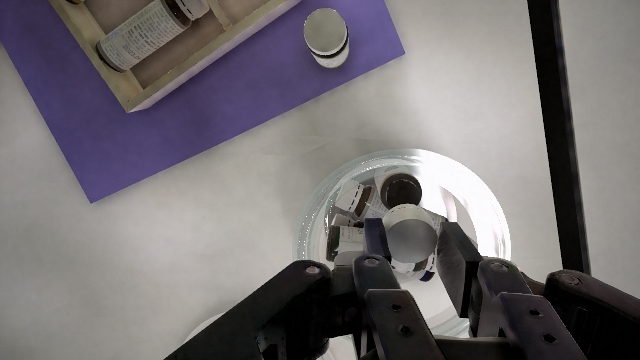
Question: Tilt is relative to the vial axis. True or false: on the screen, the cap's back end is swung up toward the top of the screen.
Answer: False
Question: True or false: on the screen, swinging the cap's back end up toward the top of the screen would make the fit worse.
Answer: False
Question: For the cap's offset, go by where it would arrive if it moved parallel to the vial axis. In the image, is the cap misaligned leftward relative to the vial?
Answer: Yes
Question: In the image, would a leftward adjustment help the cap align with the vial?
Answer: No
